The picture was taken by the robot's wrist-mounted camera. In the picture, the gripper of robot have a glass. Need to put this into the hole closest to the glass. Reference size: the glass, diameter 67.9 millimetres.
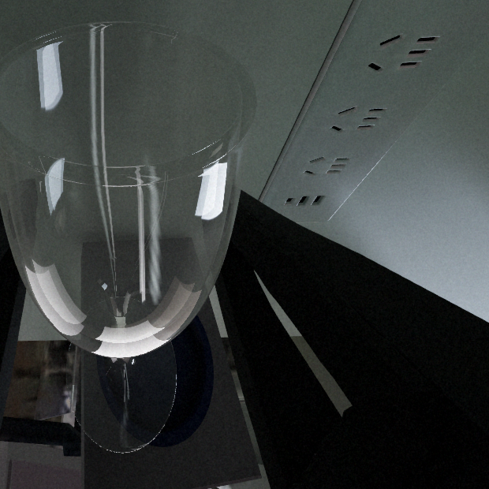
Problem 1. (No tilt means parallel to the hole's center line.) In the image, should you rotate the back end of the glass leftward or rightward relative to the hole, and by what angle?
Rightward, 8.1°
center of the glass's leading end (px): (121, 363)

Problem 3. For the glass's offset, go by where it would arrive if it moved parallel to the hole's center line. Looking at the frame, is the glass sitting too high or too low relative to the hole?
Too low

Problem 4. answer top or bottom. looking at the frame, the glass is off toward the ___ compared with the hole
bottom
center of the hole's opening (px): (154, 350)

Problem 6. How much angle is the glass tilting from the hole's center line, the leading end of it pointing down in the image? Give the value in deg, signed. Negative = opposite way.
4.5
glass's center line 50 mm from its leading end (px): (121, 337)
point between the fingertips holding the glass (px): (117, 191)
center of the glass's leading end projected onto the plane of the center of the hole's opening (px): (119, 364)
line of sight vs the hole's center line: 15.2°

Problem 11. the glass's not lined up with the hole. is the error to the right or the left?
to the left
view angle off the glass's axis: 10.7°
